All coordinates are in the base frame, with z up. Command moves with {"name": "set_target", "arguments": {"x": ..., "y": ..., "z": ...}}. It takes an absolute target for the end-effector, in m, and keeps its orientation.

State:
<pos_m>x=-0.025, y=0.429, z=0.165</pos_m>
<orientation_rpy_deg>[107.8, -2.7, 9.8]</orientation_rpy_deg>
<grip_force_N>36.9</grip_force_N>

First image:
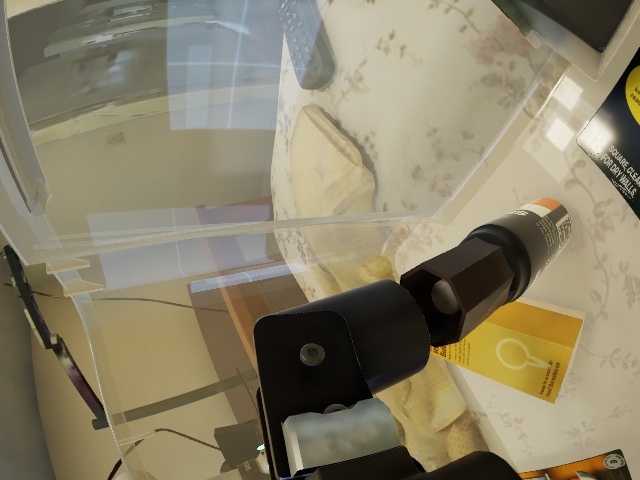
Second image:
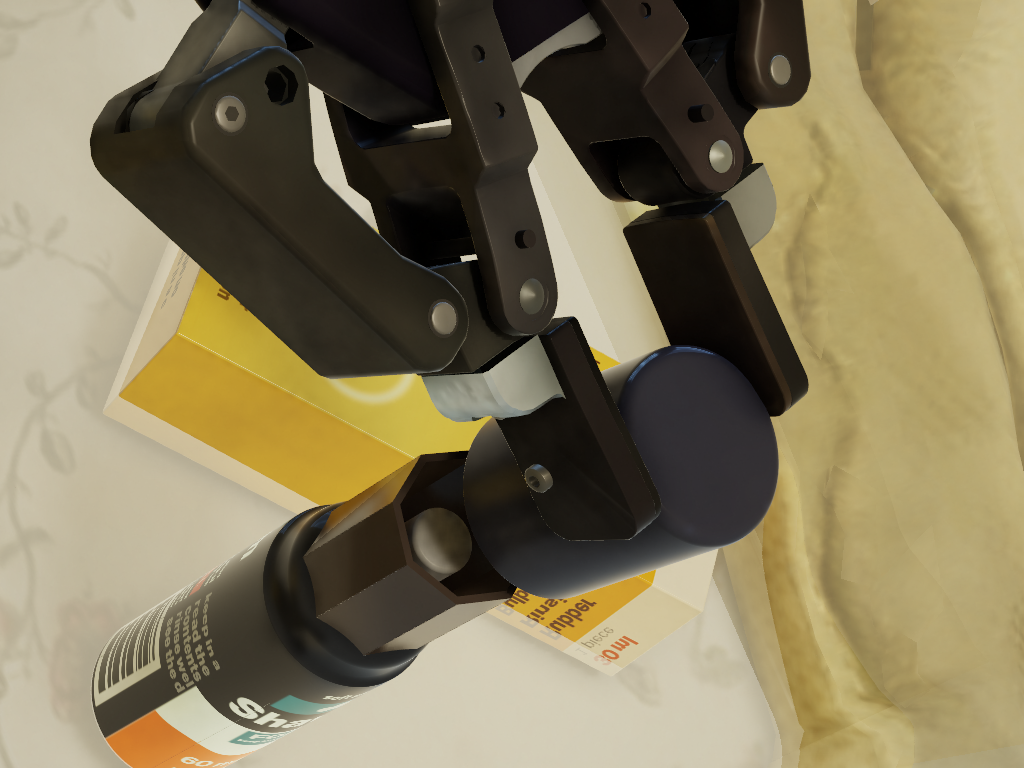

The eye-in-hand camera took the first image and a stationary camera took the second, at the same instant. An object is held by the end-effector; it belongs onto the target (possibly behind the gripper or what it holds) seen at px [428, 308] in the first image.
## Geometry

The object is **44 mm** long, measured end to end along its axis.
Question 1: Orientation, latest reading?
[107.8, -2.7, 9.8]
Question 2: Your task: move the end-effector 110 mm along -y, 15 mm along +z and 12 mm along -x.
{"name": "set_target", "arguments": {"x": -0.037, "y": 0.319, "z": 0.180}}
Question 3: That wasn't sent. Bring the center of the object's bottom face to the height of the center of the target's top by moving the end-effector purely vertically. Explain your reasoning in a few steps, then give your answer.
Now at x=-0.025, y=0.429, z=0.165
Move by x=0.000, y=0.000, z=-0.005
x: -0.025 + 0.000 = -0.025
y: 0.429 + 0.000 = 0.429
z: 0.165 - 0.005 = 0.160
So: {"name": "set_target", "arguments": {"x": -0.025, "y": 0.429, "z": 0.160}}
